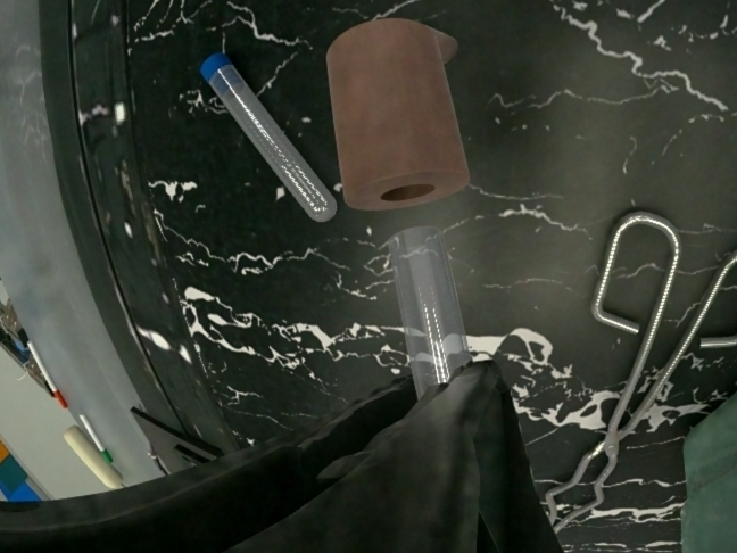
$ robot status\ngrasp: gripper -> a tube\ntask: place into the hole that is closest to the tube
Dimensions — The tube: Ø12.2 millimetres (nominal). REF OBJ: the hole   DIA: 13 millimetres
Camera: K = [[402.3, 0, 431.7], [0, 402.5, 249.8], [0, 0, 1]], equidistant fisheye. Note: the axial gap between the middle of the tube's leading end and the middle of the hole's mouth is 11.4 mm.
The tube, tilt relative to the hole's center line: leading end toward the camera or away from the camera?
Away

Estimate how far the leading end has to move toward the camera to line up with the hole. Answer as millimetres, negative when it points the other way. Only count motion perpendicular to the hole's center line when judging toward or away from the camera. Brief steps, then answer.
Leading end at (415, 238), hole at (407, 193)
Gap along the axis ≈ 11.4 mm
Pushed straight in, it lands at (406, 188)
Its miss has a component of 5.0 px toward the camera
Scale that way ≈ 1.12 px/mm
Offset = 5.0 / 1.12 = 4.5 mm
Answer: -4.5
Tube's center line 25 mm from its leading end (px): (438, 351)
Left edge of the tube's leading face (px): (388, 243)
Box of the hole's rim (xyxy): [380, 184, 435, 201]
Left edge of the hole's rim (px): (380, 198)
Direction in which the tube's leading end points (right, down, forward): [-0.20, -0.92, 0.33]
